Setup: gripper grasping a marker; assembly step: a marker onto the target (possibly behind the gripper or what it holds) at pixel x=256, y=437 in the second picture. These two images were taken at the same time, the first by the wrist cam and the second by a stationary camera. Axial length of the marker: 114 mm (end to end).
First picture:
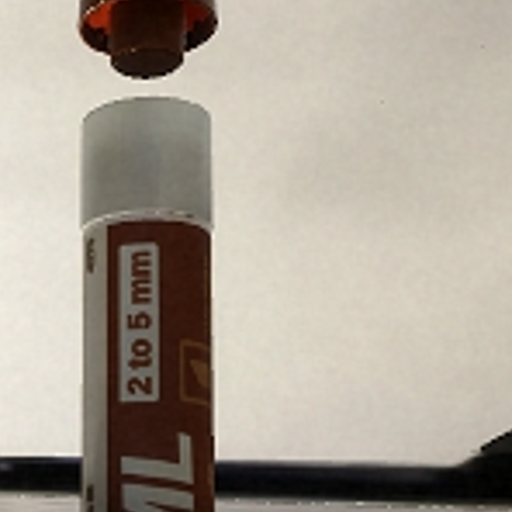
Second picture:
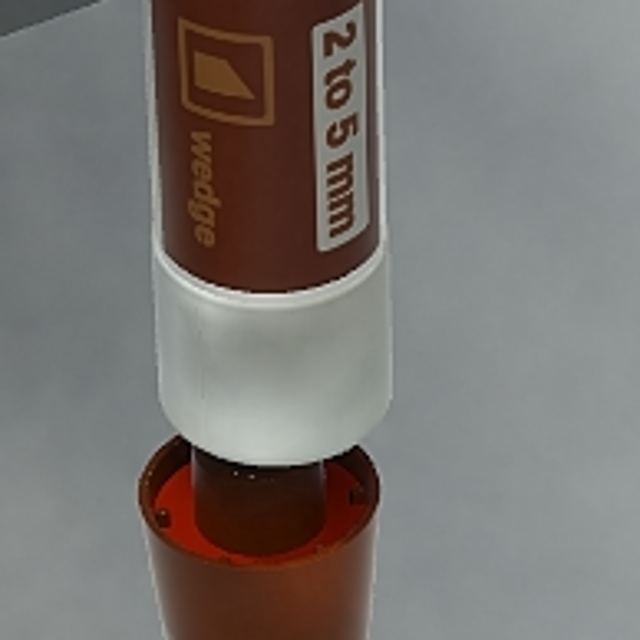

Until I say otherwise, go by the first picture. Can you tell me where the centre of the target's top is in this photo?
x=146, y=65
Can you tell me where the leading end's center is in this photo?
x=145, y=122
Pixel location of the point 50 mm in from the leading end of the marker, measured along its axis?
x=147, y=482
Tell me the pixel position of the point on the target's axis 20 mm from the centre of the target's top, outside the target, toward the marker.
x=146, y=205
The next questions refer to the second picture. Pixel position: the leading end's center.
x=276, y=393
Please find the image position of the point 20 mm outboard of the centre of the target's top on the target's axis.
x=244, y=235
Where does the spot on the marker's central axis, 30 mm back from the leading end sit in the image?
x=265, y=81
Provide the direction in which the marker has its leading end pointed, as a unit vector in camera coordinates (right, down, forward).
[-0.08, 0.70, 0.71]
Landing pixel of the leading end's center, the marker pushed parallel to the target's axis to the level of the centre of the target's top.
x=279, y=459
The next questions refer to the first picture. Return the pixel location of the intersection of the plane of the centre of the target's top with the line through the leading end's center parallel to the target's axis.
x=146, y=76
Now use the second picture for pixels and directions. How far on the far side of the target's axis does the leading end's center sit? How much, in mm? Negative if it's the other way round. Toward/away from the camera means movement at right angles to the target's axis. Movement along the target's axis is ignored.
-2.9
